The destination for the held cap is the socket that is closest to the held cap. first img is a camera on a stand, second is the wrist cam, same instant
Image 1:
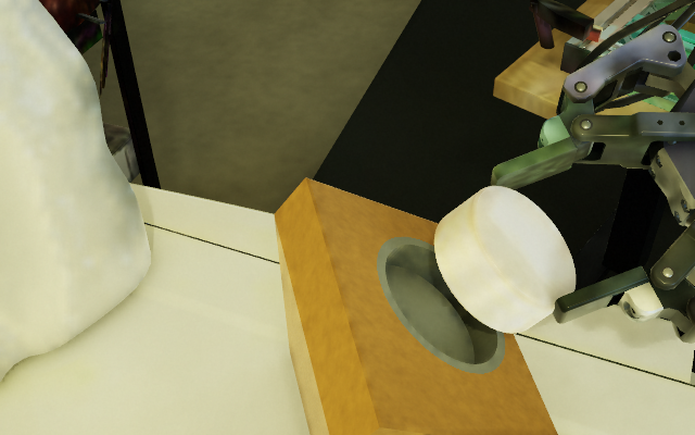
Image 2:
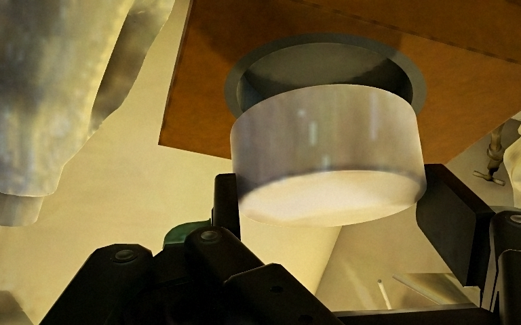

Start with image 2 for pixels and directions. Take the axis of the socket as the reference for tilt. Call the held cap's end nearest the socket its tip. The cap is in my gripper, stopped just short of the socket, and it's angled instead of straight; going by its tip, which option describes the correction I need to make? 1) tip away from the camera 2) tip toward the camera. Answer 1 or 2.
1

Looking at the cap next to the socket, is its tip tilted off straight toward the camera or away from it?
Its tip is tilted off toward the camera.

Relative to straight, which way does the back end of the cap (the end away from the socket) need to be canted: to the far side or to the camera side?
Camera side

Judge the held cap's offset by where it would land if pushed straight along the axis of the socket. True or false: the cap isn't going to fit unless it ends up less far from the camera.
False

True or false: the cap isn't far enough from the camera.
True

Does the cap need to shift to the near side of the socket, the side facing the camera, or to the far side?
far

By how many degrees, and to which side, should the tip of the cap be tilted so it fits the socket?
7° to the right

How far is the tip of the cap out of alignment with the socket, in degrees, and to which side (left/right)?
7 degrees, left
